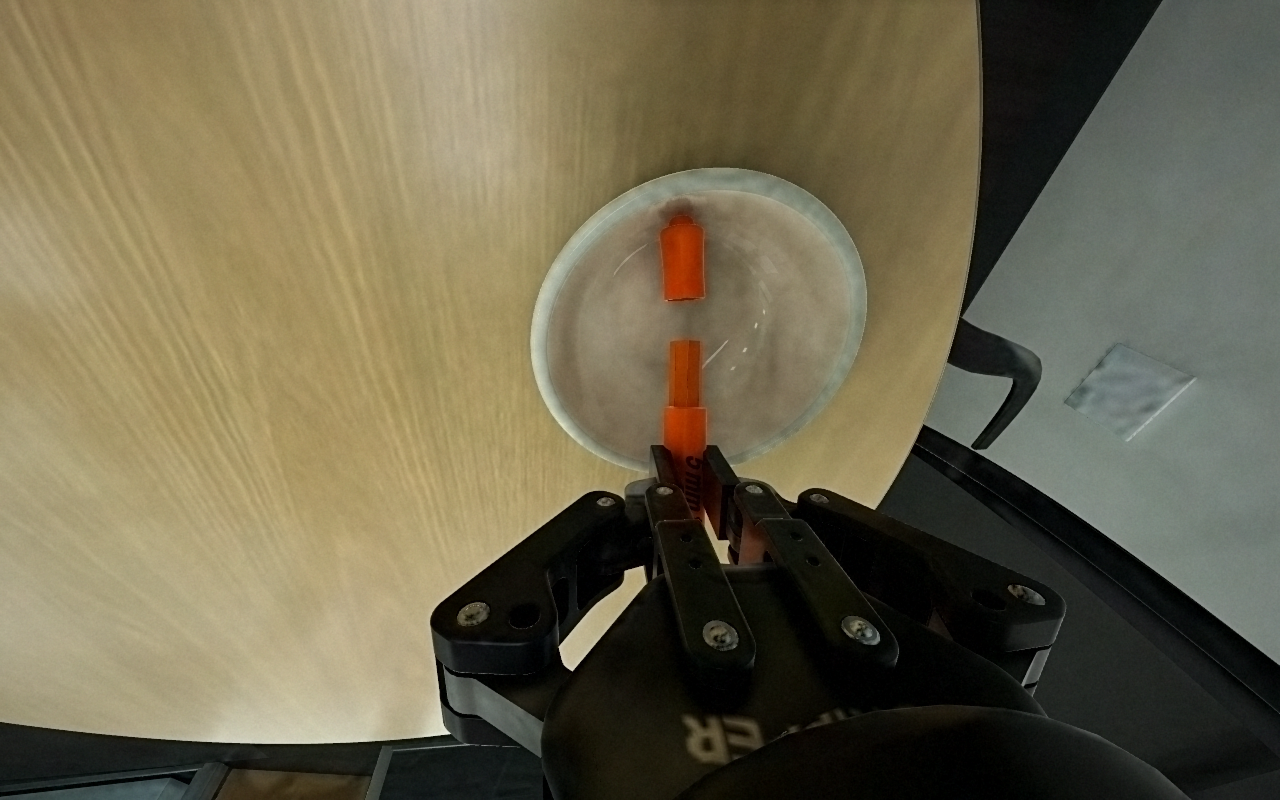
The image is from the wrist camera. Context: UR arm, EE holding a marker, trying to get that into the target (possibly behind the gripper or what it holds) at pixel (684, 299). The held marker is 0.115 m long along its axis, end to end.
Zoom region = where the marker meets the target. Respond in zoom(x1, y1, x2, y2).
zoom(570, 250, 780, 460)
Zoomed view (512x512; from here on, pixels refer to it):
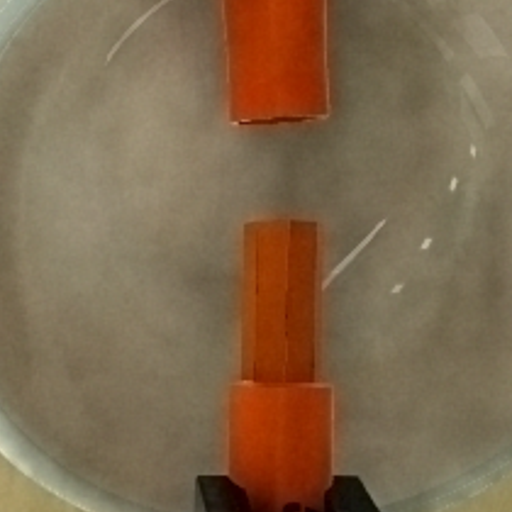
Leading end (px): (283, 224)
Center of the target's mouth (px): (279, 120)
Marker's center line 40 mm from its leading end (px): (279, 460)
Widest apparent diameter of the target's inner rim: 85 px
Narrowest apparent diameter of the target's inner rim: 6 px
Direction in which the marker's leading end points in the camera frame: [0.01, -1.00, -0.05]
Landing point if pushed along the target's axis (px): (278, 116)
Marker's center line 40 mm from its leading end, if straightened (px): (294, 453)
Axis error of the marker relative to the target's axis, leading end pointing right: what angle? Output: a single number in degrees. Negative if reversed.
+4
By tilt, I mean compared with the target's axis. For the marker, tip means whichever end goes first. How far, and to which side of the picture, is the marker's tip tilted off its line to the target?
4° to the right
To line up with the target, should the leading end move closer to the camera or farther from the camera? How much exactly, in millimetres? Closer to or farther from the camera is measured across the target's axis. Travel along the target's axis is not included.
Can't tell exactly from this view: somewhere between 1.0 mm closer and 25.0 mm farther. I'd look again from closer, or from another side.
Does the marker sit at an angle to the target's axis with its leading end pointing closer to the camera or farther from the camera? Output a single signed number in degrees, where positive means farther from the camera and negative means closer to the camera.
+8
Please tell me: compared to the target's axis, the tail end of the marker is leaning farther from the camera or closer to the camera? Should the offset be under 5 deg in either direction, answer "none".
Closer
